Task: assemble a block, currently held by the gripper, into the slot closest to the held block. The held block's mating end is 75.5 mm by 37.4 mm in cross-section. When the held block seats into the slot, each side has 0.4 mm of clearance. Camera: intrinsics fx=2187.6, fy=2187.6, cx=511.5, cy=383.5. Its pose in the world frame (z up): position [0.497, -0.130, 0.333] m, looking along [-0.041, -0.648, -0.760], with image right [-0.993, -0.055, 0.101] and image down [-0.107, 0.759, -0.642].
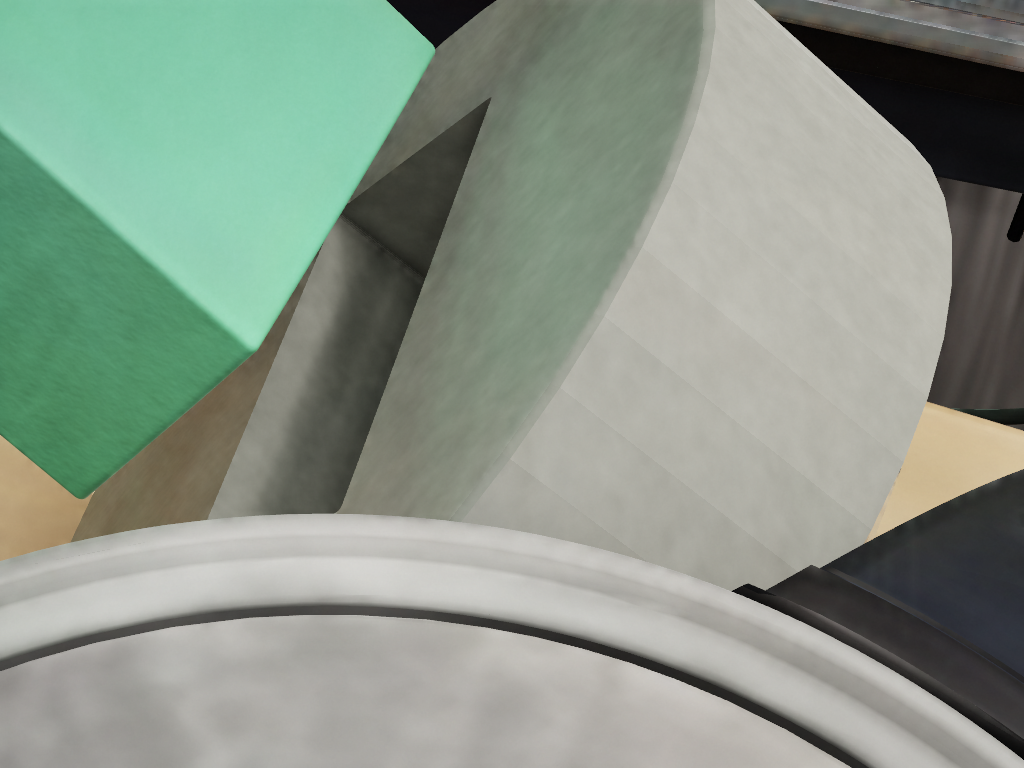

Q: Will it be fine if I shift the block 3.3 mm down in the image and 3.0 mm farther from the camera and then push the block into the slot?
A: Not yet. Tilt the block's tail end 5 degrees down in the image and 7 degrees closer to the camera, pivoting on its leading end. Roll it 8 degrees clockwise, as seen from its tail end. Then make that move, and push it straight in.

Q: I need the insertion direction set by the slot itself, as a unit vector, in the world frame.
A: [-0.81, 0.15, -0.57]

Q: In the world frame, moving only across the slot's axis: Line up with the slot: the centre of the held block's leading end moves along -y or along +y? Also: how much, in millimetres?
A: 0.1 mm -y

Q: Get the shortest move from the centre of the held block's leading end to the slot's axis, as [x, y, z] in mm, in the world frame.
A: [2.6, -0.1, -3.6]
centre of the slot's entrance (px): [337, 342]
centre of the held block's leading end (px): [273, 263]
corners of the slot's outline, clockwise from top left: [336, 212], [494, 92], [340, 509], [167, 613]
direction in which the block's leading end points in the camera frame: [0.72, 0.65, 0.25]
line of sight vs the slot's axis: 72 degrees
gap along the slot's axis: 14.4 mm
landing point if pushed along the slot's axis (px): [358, 326]
